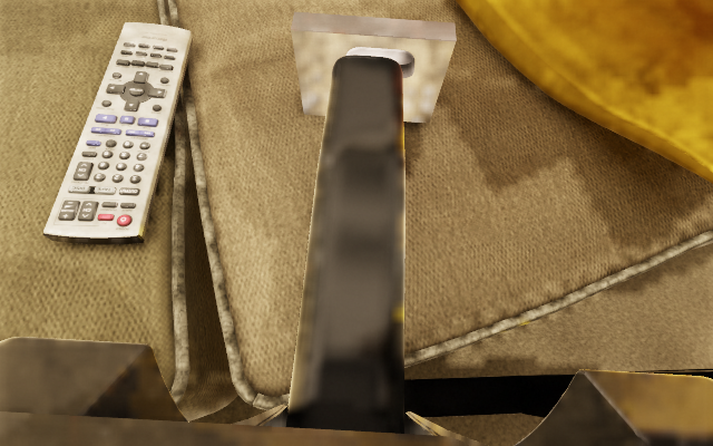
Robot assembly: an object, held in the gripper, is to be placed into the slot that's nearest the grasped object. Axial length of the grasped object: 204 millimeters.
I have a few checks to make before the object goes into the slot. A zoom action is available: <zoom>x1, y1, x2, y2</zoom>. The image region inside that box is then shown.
<zoom>190, 0, 550, 360</zoom>
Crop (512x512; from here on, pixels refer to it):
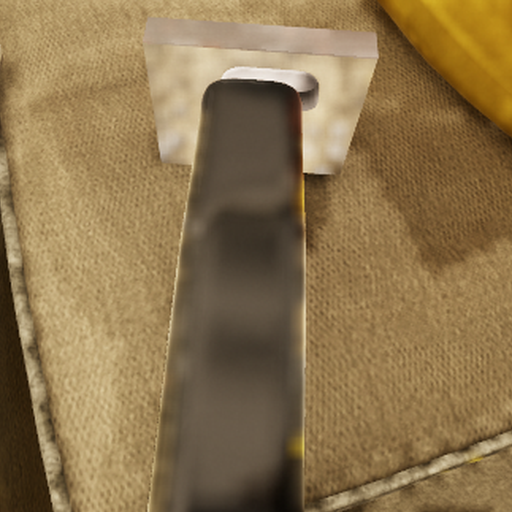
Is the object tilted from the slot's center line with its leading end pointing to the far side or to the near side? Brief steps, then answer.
Leading end at (252, 93)
50 mm back along its center line: (246, 191)
If it were straight, that would be at (246, 185)
The difference has a component of 6.4 px to the far side
At about 1.7 px/mm, that's 6.4 / 1.7 = 3.8 mm
Its tail end leans asin(3.8 / 50) = 4° that way, so its leading end points to the near side
So: near side
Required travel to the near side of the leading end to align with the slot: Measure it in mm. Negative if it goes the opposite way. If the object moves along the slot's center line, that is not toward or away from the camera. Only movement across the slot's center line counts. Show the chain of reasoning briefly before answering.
Leading end at (252, 93), slot at (269, 91)
Gap along the axis ≈ 5.4 mm
Pushed straight in, it lands at (253, 84)
Its miss has a component of 6.2 px to the near side
Scale that way ≈ 1.96 px/mm
Offset = 6.2 / 1.96 = 3.2 mm
So: -3.2
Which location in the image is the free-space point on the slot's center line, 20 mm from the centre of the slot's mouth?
(267, 124)
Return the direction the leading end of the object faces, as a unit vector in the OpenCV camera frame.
[0.06, -0.93, 0.35]
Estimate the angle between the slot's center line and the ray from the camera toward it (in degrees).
40
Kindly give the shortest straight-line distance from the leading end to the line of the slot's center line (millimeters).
7.7
